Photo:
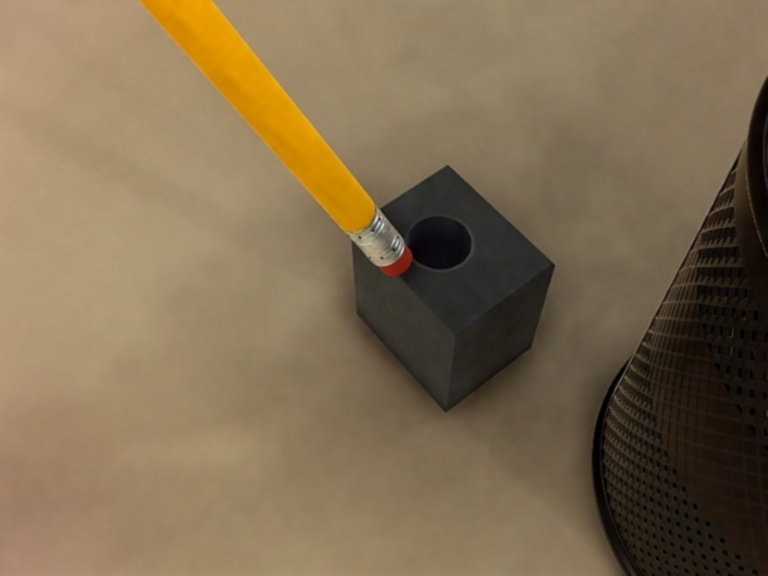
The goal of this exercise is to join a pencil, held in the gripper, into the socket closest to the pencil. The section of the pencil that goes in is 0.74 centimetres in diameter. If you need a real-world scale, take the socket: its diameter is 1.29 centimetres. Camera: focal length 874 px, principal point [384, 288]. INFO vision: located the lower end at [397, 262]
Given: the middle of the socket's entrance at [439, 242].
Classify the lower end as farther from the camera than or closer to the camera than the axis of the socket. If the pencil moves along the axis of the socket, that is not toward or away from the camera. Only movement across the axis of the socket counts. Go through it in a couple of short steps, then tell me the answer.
Lower end at [397, 262], socket at [439, 242]
Gap along the axis ≈ 3.1 mm
Pushed straight in, it lands at [397, 270]
Its miss has a component of 30.3 px closer to the camera
Scale that way ≈ 4.24 px/mm
Offset = 30.3 / 4.24 = 7.1 mm
=> Closer
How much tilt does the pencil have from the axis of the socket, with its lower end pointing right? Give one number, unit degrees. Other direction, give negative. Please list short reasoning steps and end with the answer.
Lower end at [397, 262]
50 mm back along its center line: [254, 93]
If it were straight, that would be at [398, 72]
The difference has a component of 146.5 px left
At about 6.81 px/mm, that's 146.5 / 6.81 = 21.5 mm
Its tail end leans asin(21.5 / 50) = 25° that way, so its lower end points right
=> 25
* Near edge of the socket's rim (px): [438, 269]
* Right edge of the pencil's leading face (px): [413, 258]
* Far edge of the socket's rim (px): [440, 216]
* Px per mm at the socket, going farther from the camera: 4.2
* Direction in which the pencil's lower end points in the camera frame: [0.44, 0.48, 0.76]
